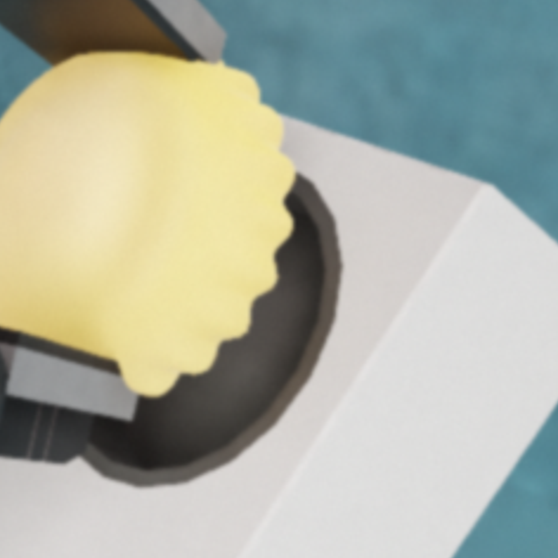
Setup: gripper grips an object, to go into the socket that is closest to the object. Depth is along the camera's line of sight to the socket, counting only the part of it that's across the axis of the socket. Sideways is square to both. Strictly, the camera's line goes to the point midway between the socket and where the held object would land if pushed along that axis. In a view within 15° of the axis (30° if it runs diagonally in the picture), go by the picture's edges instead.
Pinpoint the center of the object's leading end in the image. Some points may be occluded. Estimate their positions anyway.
(153, 233)
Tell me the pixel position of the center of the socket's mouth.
(182, 316)
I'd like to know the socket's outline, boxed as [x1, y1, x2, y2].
[65, 172, 324, 468]
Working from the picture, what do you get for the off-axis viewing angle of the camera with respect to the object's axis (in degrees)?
42°
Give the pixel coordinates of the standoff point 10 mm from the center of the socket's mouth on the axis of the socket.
(138, 290)
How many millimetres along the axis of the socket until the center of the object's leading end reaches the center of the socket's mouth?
20.4 mm
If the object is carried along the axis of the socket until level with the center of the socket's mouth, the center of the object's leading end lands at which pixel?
(246, 293)
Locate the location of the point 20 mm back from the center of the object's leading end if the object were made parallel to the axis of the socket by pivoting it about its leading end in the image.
(48, 165)
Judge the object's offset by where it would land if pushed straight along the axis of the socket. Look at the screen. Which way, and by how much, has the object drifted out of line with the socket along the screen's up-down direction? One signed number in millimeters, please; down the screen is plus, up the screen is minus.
-7.7 mm
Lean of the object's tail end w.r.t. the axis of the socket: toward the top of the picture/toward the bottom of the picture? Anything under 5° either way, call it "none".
down
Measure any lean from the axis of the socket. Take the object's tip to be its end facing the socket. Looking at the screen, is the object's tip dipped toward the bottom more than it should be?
No
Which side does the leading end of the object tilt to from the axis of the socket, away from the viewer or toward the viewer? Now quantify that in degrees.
away, 8°
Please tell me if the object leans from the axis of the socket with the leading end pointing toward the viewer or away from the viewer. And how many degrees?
away, 8°
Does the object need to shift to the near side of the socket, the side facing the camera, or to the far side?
far
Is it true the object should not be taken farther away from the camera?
No
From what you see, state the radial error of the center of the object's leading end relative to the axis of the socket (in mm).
11.3 mm
